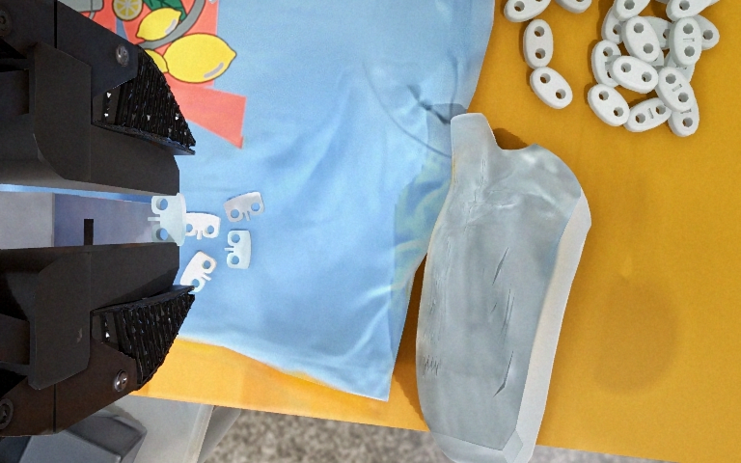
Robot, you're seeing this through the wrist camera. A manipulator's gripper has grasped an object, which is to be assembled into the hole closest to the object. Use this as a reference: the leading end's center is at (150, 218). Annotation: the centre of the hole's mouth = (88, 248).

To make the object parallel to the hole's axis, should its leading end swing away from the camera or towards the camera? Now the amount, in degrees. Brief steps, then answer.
If it were straight, the object would be seen about 68° from end-on
It's seen about 63° from end-on
Its rear end leans 68 - 63 = 5° towards the camera, so its leading end points away from the camera
Answer: towards, 5°
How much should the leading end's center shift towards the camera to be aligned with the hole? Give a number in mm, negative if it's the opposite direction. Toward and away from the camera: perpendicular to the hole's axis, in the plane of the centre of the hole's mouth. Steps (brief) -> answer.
Leading end at (150, 218), hole at (88, 248)
Gap along the axis ≈ 24.9 mm
Pushed straight in, it lands at (77, 217)
Its miss has a component of 11.3 px towards the camera
Scale that way ≈ 1.46 px/mm
Offset = 11.3 / 1.46 = 7.7 mm
Answer: -7.7
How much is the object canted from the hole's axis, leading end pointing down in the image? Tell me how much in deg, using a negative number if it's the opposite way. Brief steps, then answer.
Leading end at (150, 218)
10 mm back along its center line: (178, 219)
If it were straight, that would be at (179, 219)
The difference has a component of 0.2 px up in the image
At about 2.93 px/mm, that's 0.2 / 2.93 = 0.1 mm
Its rear end leans asin(0.1 / 10) = 1° that way, so its leading end points down in the image
Answer: 1
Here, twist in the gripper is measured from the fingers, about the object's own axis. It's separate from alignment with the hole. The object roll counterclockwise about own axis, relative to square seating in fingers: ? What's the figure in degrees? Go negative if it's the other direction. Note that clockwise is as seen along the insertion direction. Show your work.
Across its leading end, its midline runs from (150, 239) to (150, 198)
Square in the fingers, that would run from (150, 239) to (150, 198)
So it's rolled about 0°
Answer: 0
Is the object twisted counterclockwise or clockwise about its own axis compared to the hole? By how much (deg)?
counterclockwise, 1°
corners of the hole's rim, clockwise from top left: (84, 218), (93, 218), (92, 278), (82, 279)
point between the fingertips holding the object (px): (166, 219)
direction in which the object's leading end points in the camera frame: [-0.99, -0.01, 0.11]
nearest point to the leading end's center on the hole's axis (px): (157, 250)
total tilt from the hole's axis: 6°
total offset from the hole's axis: 13.3 mm
